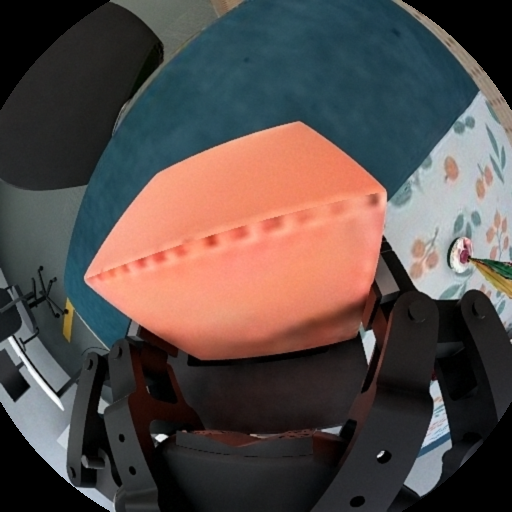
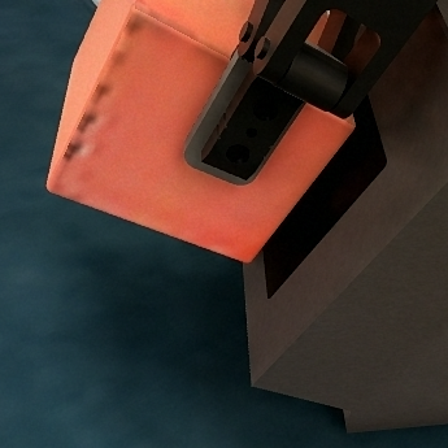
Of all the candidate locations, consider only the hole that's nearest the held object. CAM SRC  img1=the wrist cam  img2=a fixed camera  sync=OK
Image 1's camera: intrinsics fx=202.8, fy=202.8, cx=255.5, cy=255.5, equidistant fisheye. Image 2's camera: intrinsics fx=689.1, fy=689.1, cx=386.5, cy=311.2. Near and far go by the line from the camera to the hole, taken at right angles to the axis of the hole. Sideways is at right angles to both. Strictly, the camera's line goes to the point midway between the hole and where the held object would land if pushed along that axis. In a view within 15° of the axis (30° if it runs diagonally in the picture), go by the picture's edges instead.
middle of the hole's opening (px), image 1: (249, 304)

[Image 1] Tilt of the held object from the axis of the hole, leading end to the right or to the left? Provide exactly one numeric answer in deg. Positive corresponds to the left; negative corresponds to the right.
+1
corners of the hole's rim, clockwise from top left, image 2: (350, 34), (388, 163), (267, 301), (254, 165)
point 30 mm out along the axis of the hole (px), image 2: (233, 127)
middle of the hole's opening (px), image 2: (309, 164)
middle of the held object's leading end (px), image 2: (290, 135)

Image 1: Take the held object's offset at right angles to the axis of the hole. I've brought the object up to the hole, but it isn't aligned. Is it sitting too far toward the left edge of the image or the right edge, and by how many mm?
The right edge, 12 mm
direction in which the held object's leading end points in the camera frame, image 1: [0.31, 0.66, 0.69]
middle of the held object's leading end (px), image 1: (269, 292)
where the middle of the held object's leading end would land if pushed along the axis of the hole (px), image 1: (272, 298)
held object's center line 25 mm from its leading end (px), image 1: (253, 262)
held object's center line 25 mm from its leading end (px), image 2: (226, 104)
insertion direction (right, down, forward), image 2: [0.77, 0.28, 0.57]

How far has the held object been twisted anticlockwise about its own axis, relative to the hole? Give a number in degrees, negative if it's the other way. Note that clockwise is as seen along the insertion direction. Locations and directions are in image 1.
0
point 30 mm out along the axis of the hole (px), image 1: (226, 272)
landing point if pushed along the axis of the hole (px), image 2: (305, 143)
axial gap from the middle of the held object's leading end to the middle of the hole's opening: 6 mm
